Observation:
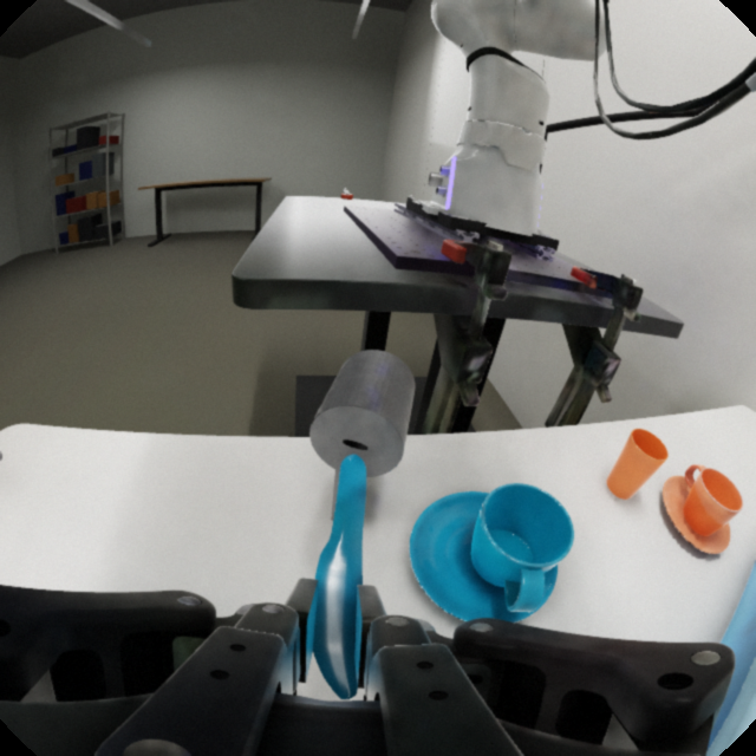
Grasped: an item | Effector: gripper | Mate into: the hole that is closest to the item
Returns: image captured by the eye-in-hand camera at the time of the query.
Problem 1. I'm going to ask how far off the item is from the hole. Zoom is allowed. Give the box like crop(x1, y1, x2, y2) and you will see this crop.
crop(270, 400, 420, 550)
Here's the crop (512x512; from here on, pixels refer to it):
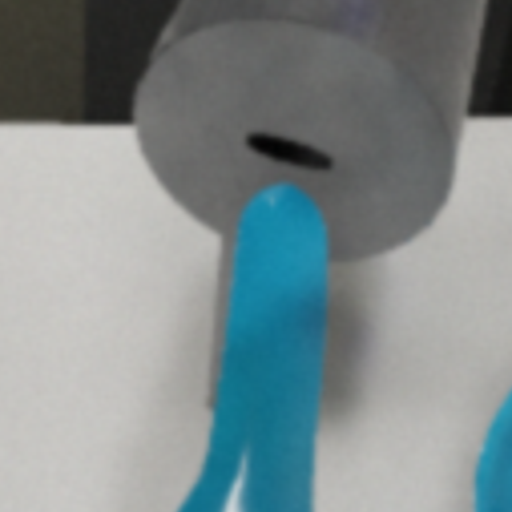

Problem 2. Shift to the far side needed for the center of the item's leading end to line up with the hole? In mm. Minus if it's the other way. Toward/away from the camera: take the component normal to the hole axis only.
+4.2

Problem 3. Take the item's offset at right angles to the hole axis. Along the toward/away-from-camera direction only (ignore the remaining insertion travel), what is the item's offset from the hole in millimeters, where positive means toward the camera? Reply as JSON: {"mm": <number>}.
{"mm": 4.2}

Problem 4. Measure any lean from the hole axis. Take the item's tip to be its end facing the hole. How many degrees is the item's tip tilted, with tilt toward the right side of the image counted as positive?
-9°

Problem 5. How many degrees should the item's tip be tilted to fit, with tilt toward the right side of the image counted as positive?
9°

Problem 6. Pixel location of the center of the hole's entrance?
[289, 151]

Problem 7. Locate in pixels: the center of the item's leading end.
[286, 189]

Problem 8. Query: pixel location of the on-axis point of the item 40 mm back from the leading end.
[262, 438]

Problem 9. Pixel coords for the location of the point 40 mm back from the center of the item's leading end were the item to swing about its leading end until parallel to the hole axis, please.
[204, 428]
